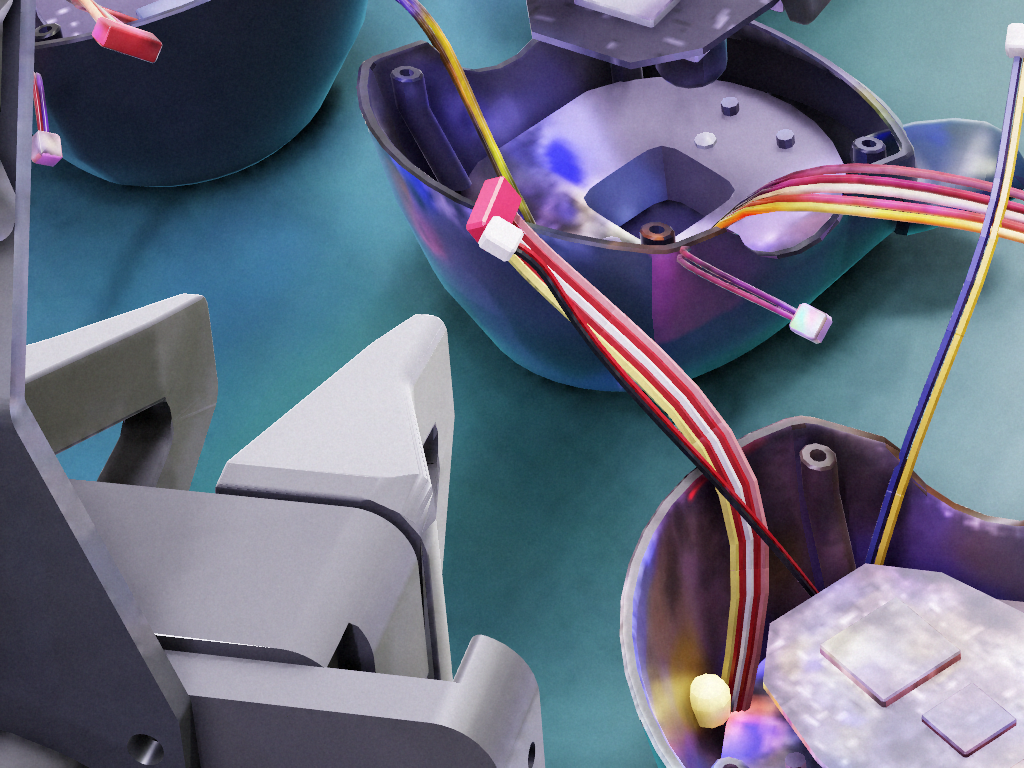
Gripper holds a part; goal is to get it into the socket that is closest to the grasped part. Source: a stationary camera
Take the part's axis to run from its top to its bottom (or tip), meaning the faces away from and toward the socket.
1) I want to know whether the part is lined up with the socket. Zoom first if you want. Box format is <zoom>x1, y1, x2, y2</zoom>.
<zoom>500, 0, 930, 430</zoom>
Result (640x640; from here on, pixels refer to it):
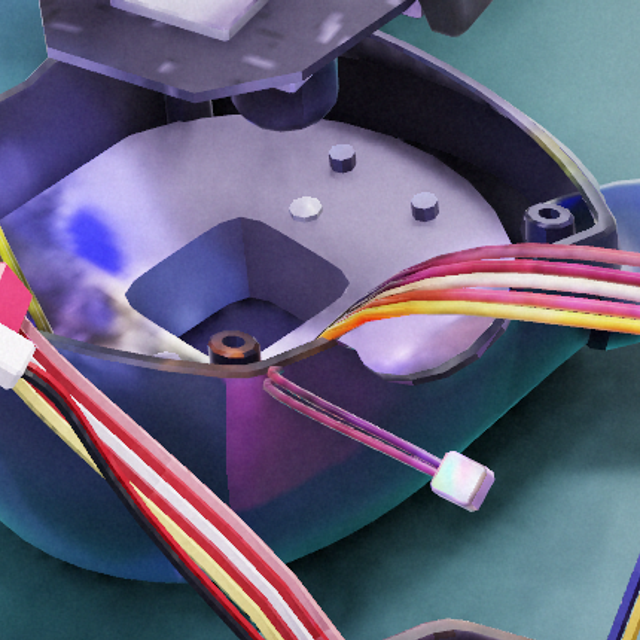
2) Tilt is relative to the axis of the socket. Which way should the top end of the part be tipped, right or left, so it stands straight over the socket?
It should be tipped left.
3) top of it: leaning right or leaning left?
right
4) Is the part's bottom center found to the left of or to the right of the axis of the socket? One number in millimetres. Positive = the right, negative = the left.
7.9
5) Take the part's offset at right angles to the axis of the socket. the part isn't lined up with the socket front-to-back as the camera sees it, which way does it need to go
back, away from the camera
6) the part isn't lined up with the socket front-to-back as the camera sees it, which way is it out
forward, toward the camera
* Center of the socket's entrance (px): (236, 289)
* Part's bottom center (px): (285, 105)
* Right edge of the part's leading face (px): (339, 101)
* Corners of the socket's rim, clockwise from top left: (109, 295), (240, 207), (364, 282), (232, 373)
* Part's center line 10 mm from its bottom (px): (281, 32)
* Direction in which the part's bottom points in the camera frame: [0.08, 0.76, 0.65]
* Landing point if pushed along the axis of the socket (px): (307, 309)
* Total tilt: 3 degrees
